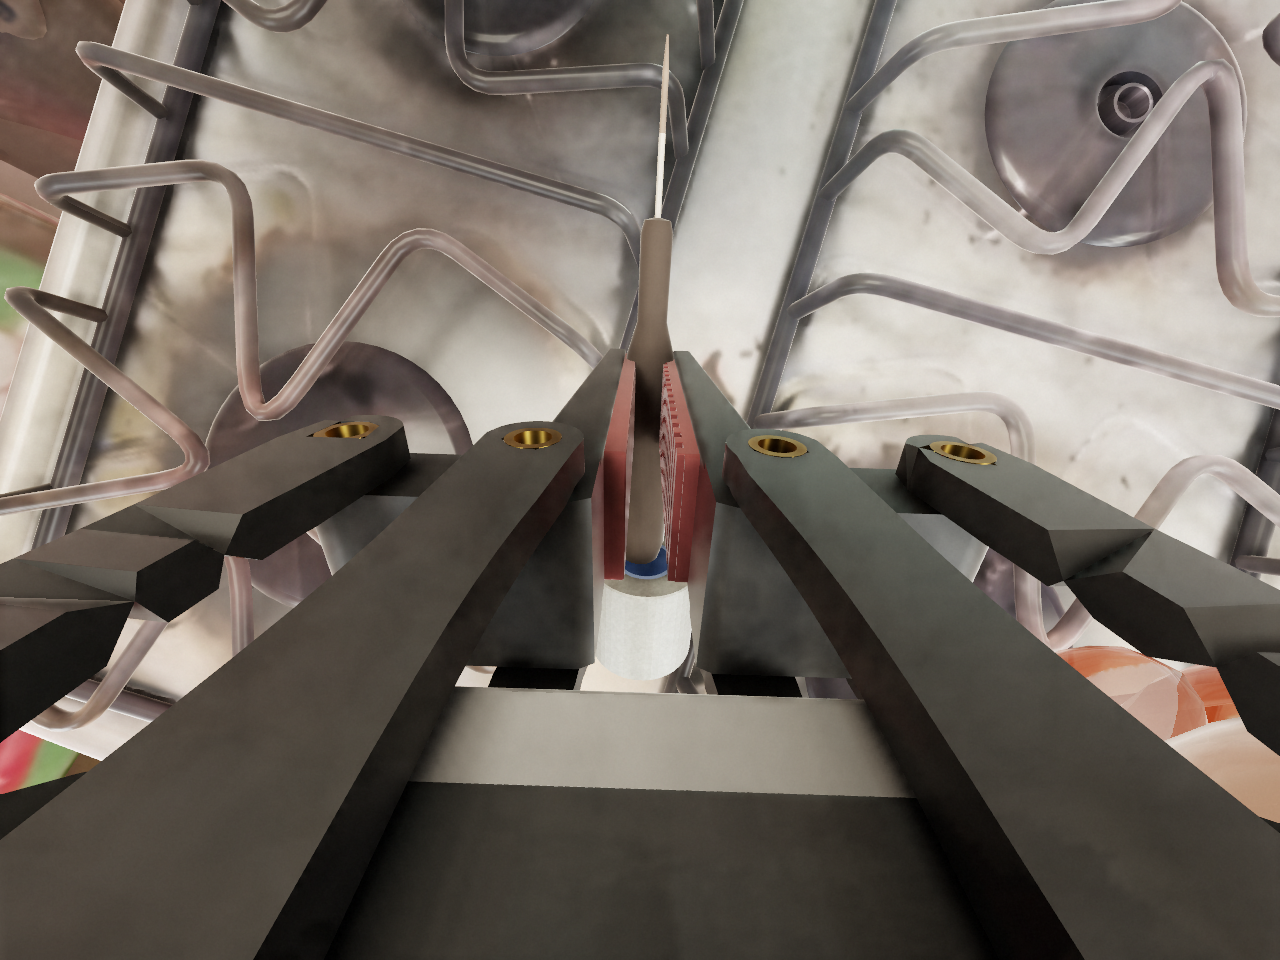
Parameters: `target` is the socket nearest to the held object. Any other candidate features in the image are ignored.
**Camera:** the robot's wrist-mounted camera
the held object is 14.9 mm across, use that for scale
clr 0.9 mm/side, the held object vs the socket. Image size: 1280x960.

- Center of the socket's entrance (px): (645, 558)

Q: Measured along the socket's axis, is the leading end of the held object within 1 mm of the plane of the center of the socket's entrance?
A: Yes

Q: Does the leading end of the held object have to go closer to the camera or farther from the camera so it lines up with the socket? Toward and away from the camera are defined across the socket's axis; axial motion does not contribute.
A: Closer
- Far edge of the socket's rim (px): (646, 543)
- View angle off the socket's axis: 51.5 deg
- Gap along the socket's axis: 0.3 mm

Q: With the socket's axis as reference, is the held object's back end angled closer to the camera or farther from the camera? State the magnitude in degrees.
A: Closer, 0.7 deg
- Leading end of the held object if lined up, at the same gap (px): (645, 558)
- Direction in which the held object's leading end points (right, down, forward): [-0.04, 0.87, 0.49]
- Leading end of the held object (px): (639, 554)
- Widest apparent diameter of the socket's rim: 52 px
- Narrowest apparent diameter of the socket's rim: 33 px
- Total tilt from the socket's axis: 0.8 deg
